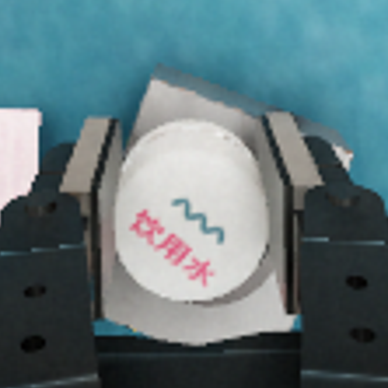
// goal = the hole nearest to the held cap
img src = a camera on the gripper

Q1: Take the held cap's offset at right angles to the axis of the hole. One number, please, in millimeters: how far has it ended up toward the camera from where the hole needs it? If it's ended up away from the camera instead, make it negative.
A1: +10.0 mm
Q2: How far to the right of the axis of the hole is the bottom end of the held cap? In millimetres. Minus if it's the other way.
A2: -4.3
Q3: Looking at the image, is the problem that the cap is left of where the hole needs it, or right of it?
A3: It's left of it.
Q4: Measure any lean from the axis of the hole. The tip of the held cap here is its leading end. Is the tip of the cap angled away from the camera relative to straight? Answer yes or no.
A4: no
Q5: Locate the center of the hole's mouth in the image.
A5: (209, 230)
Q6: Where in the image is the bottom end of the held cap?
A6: (189, 190)
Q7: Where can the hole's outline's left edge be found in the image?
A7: (136, 229)
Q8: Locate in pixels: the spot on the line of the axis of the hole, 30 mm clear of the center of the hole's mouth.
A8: (211, 294)
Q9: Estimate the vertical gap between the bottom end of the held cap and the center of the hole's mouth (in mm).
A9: 4.3
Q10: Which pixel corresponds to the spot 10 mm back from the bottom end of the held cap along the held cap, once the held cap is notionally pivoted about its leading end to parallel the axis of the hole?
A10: (189, 206)
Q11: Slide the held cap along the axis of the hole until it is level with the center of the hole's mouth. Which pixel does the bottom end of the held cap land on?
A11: (190, 184)
